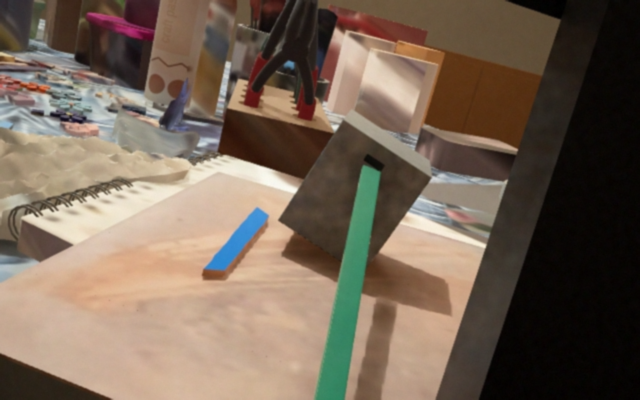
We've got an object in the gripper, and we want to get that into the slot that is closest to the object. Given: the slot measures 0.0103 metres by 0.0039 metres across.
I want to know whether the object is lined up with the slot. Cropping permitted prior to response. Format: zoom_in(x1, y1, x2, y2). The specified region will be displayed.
zoom_in(310, 120, 410, 220)
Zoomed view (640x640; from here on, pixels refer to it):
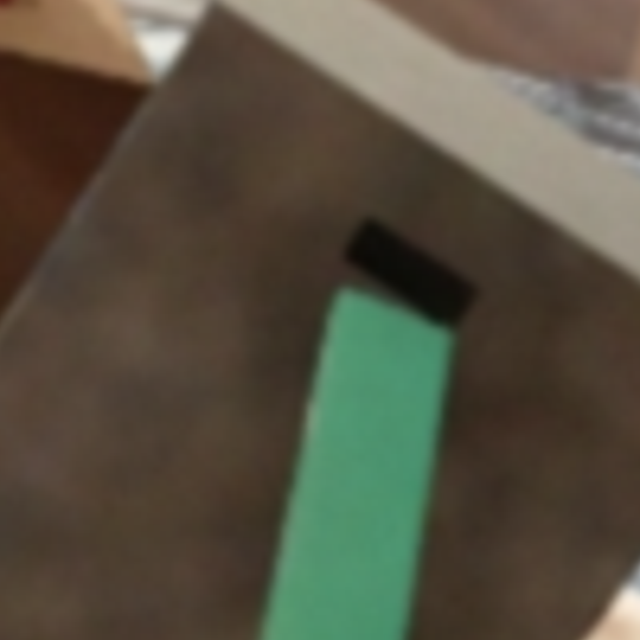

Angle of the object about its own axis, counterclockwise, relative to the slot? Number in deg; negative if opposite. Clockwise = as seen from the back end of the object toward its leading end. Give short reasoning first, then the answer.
Across its leading end, its midline runs from (334, 298) to (449, 342)
Matched to the slot, that would run from (340, 288) to (443, 352)
So it's rolled about 11° counterclockwise
=> 11

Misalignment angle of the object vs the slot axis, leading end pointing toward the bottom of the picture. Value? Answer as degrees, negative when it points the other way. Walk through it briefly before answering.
Leading end at (392, 320)
30 mm back along its center line: (359, 494)
If it were straight, that would be at (364, 413)
The difference has a component of 82.5 px toward the bottom of the picture
At about 14.6 px/mm, that's 82.5 / 14.6 = 5.7 mm
Its back end leans asin(5.7 / 30) = 11° that way, so its leading end points toward the top of the picture
=> -11

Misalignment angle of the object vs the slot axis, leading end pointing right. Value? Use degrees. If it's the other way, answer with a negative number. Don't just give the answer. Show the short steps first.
Leading end at (392, 320)
30 mm back along its center line: (359, 494)
If it were straight, that would be at (364, 413)
The difference has a component of 3.7 px left
At about 15.05 px/mm, that's 3.7 / 15.05 = 0.2 mm
Its back end leans asin(0.2 / 30) = 0° that way
=> 0

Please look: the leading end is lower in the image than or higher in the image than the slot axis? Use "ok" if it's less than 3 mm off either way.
ok

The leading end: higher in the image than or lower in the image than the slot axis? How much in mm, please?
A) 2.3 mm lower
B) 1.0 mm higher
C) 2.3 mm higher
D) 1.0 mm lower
A

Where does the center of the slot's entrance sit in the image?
(410, 273)

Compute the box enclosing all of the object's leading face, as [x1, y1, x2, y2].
[328, 283, 455, 357]

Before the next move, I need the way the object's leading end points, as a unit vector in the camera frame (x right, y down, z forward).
[0.14, -0.43, 0.89]

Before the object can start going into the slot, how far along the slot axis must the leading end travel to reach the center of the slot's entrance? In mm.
Unclear when looking along the axis: roughly 0 to 13 mm. A side view would help.

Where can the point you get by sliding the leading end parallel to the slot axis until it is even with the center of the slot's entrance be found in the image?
(397, 303)

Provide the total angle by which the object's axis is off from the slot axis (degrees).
11°
